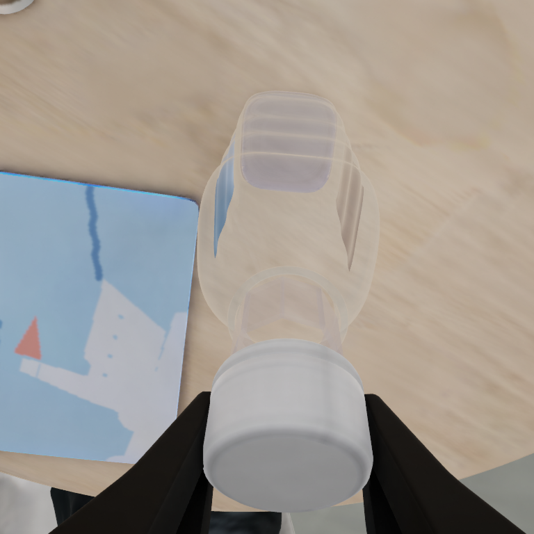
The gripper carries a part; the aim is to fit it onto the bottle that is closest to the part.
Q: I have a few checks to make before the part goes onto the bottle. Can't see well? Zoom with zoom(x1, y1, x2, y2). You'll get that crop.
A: zoom(200, 240, 470, 510)
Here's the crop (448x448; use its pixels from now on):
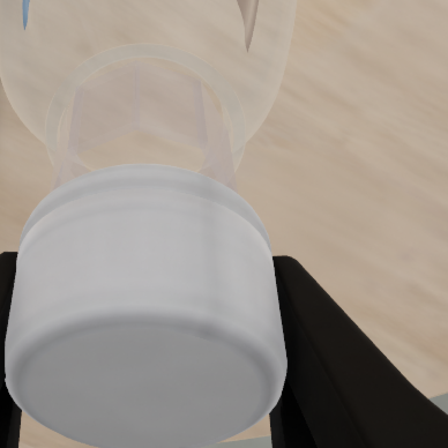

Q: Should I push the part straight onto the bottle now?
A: No. Swing the part's tail end 11 degrees towards the camera, pivoting on its leading end. Move the part 1.3 mm away from the camera. Then slide it straight on.
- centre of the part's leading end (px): (144, 237)
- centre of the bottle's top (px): (142, 200)
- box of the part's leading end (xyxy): [27, 155, 263, 306]
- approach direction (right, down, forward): [0.03, -0.47, 0.88]
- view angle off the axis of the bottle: 39 degrees
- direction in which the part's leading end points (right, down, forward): [0.04, -0.63, 0.78]
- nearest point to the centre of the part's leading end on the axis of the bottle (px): (142, 245)
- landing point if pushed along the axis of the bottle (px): (144, 193)
